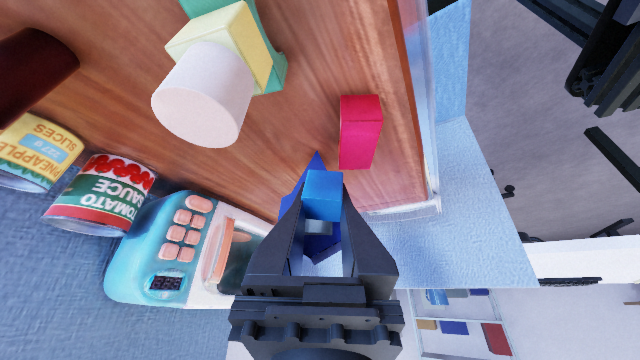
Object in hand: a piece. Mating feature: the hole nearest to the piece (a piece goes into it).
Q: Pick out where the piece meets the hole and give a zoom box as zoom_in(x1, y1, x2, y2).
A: zoom_in(270, 160, 390, 280)
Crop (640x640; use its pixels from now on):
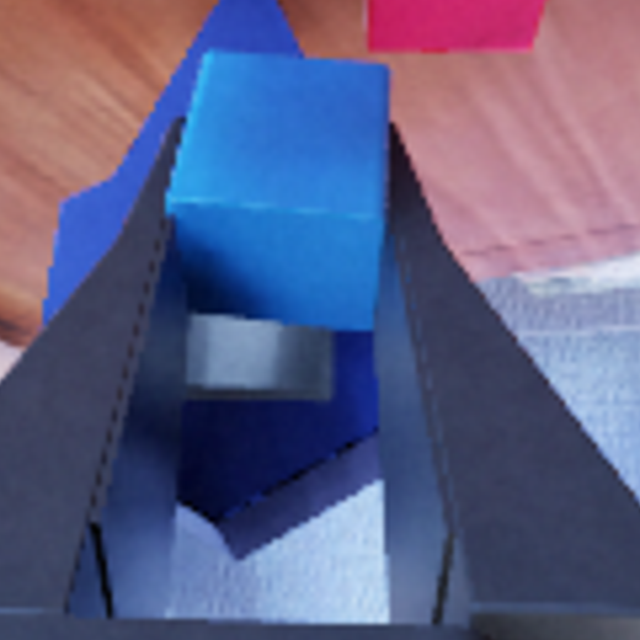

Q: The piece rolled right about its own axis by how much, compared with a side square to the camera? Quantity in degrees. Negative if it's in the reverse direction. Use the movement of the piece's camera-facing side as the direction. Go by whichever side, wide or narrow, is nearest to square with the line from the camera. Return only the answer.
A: -7

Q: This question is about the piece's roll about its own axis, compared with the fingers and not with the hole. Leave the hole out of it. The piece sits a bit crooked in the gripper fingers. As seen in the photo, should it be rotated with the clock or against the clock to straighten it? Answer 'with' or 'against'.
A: against

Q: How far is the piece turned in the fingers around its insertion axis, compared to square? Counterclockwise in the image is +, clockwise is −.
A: -6°

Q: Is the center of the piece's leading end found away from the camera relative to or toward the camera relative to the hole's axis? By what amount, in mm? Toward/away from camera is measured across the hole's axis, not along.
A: Away, 2.2 mm

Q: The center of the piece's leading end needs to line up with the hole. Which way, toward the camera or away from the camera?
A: Toward

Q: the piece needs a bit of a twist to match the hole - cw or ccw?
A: ccw

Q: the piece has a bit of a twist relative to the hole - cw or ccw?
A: cw

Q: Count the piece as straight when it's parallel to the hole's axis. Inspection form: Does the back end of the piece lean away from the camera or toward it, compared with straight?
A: The back end leans 9° away from the camera.

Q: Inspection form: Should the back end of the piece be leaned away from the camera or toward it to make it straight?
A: The back end should be leaned 9° toward the camera.

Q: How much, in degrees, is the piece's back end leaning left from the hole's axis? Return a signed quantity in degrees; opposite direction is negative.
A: -5
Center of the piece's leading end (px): (288, 246)
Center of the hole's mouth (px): (228, 296)
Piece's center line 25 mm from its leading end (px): (286, 145)
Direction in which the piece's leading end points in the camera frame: [0.02, 0.68, 0.73]
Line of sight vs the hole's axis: 23°
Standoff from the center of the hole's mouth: 9.1 mm
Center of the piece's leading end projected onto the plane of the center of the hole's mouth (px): (291, 268)
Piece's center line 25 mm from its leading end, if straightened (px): (276, 171)
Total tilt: 11°
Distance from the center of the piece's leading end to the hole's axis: 11.6 mm
